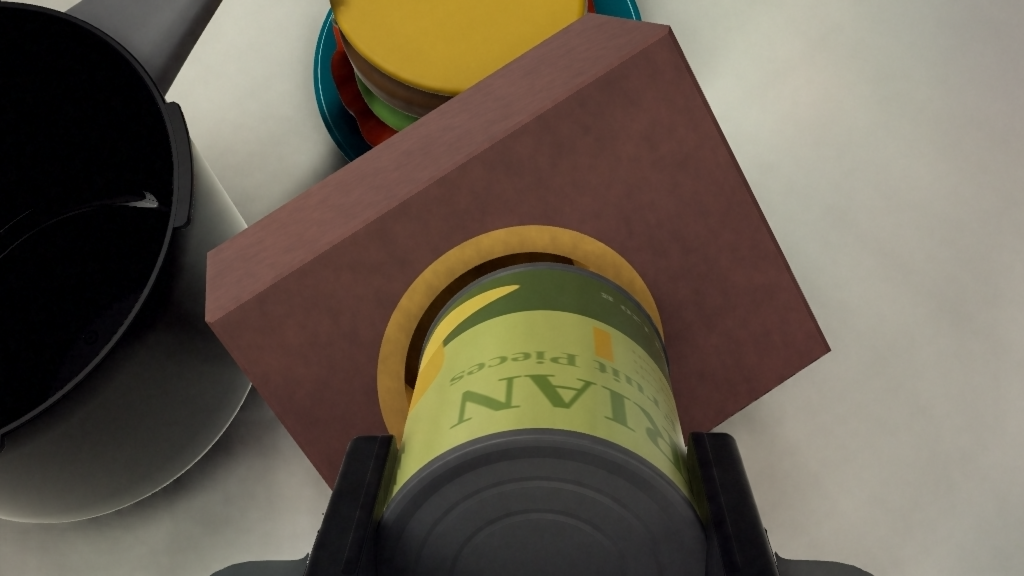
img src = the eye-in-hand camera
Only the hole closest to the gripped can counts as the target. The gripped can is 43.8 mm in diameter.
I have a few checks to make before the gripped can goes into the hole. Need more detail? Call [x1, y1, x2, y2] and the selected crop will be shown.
[340, 56, 860, 576]
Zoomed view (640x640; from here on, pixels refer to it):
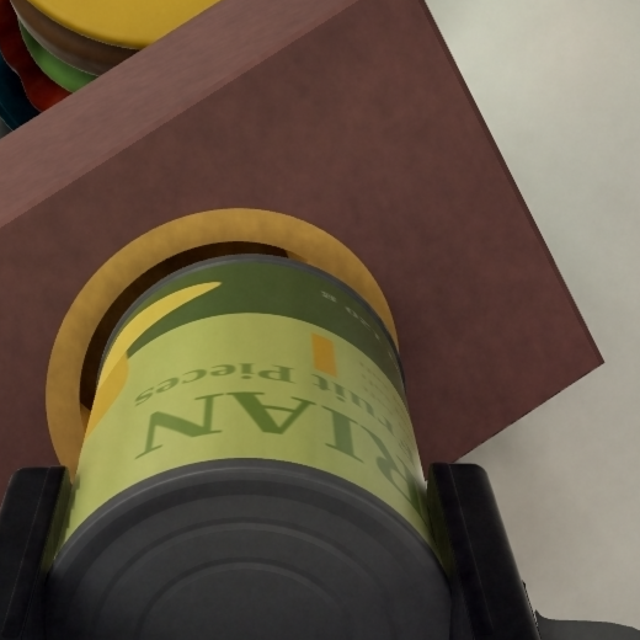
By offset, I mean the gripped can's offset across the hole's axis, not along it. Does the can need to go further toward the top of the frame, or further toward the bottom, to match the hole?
Further toward the bottom
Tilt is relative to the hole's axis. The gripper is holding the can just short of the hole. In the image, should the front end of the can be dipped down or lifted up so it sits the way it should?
down
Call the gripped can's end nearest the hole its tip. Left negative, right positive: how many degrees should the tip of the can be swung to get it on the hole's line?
-16°
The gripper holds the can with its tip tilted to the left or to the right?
The tip is tilted to the right.
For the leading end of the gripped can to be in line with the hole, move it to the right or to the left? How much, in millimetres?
0.4 mm left
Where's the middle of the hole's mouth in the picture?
(227, 386)
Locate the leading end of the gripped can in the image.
(250, 397)
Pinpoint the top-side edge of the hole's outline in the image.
(228, 241)
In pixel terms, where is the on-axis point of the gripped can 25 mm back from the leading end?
(249, 484)
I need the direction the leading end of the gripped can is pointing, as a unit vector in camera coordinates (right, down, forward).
[0.03, -0.36, 0.93]
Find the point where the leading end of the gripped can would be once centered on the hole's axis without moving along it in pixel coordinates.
(247, 413)
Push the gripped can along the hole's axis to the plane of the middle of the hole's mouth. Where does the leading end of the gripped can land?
(230, 371)
